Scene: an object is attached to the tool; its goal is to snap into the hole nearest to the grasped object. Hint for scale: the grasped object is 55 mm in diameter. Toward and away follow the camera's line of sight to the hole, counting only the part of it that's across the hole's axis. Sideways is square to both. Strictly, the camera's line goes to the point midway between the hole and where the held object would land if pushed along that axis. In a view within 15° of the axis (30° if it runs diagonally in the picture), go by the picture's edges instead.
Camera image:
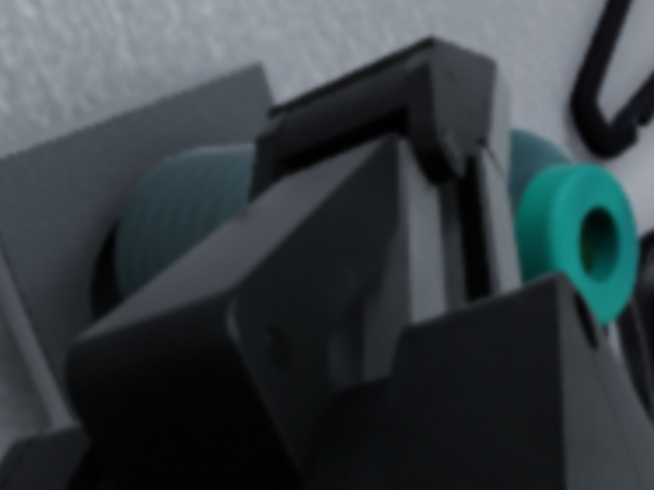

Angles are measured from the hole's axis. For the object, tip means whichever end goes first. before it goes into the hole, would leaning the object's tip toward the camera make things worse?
yes
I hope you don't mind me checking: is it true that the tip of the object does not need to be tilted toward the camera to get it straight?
Yes
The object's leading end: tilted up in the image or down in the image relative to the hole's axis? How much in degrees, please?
8 deg down
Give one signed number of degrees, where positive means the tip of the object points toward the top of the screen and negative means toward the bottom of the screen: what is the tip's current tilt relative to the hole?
-8
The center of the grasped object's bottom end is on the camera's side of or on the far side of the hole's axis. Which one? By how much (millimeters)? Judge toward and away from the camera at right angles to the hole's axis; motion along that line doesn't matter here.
4.2 mm to the camera's side
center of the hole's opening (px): (197, 292)
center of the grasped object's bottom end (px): (208, 258)
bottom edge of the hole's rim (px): (168, 398)
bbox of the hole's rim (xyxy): [90, 182, 293, 400]
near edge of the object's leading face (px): (115, 227)
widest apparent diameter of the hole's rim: 219 px
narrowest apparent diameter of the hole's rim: 200 px
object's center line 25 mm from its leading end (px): (268, 258)
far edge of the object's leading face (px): (291, 284)
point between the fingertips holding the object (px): (493, 213)
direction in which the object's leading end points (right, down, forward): [-0.69, 0.18, 0.70]
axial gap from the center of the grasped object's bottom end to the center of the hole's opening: 10.1 mm
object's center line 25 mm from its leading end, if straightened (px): (255, 270)
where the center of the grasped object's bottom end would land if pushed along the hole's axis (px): (192, 254)
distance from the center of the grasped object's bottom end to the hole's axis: 10.2 mm
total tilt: 10 deg
